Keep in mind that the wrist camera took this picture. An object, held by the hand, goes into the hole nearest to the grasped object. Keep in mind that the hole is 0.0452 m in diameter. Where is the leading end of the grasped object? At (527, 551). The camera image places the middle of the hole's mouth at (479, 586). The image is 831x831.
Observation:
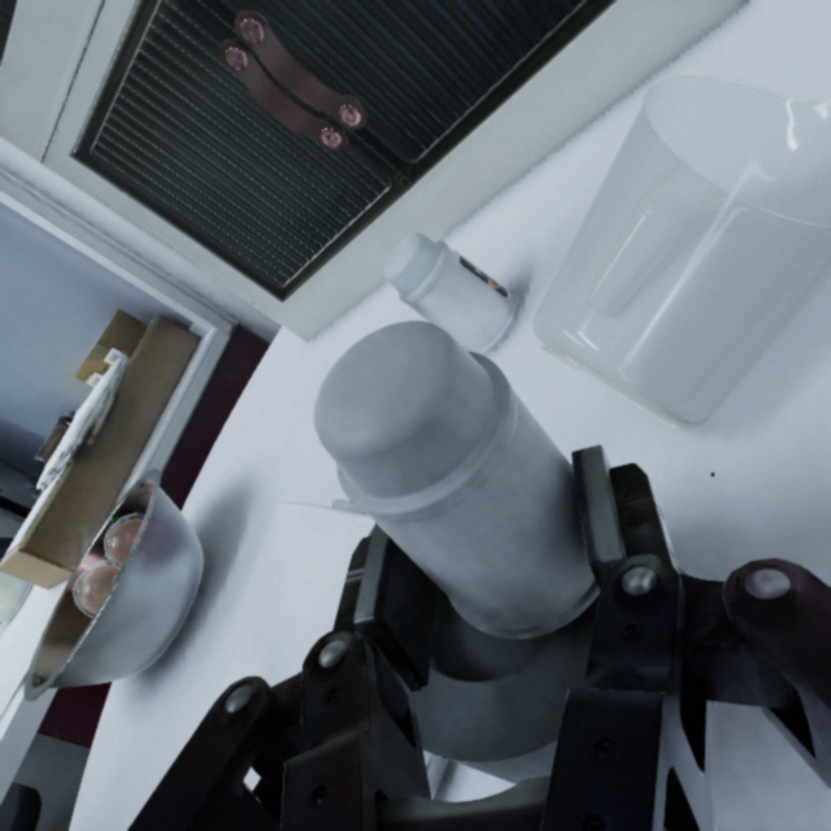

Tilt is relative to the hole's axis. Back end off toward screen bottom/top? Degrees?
Toward screen top, 5°
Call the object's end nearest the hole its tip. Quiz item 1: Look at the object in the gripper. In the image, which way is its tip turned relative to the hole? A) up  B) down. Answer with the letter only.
B
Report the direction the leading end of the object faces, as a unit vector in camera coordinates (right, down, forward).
[0.50, 0.58, 0.65]
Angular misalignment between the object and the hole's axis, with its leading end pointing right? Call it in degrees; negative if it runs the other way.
3
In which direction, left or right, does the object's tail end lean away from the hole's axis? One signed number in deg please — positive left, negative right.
3
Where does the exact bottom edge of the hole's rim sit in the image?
(484, 681)
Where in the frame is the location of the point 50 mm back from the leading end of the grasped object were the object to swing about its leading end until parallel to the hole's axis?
(440, 453)
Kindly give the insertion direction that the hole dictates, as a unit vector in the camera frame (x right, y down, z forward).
[0.45, 0.52, 0.73]
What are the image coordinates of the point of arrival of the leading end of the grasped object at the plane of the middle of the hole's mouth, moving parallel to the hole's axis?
(530, 555)
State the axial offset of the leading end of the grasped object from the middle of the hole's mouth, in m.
0.0023 m
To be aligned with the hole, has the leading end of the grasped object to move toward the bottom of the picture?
yes
